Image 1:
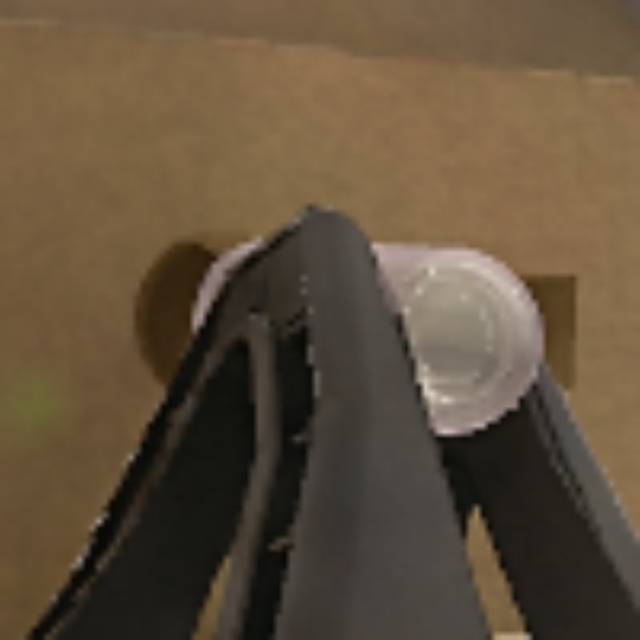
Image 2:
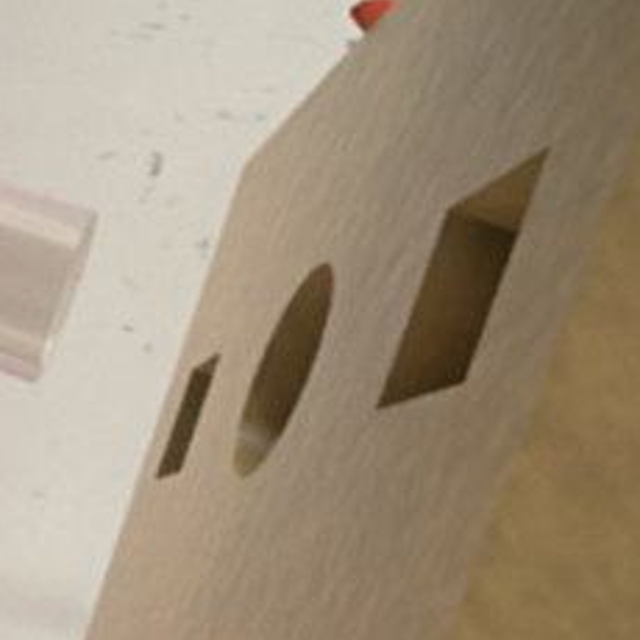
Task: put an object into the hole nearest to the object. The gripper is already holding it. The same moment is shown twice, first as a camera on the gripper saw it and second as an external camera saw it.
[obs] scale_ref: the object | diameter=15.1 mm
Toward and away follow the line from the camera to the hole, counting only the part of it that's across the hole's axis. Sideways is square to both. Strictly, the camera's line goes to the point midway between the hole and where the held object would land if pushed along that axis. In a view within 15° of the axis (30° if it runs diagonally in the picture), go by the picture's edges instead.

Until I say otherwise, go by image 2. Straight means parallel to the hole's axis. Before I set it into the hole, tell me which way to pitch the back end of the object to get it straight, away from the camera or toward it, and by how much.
Toward the camera by 9°

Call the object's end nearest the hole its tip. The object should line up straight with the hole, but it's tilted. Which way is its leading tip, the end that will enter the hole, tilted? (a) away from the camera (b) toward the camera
b

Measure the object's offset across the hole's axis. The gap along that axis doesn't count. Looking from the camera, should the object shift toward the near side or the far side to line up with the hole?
Far side

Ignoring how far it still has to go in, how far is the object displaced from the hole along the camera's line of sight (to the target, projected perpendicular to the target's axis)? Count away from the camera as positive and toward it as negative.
-1.6 mm

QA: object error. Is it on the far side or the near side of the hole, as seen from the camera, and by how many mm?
Near side, 1.6 mm
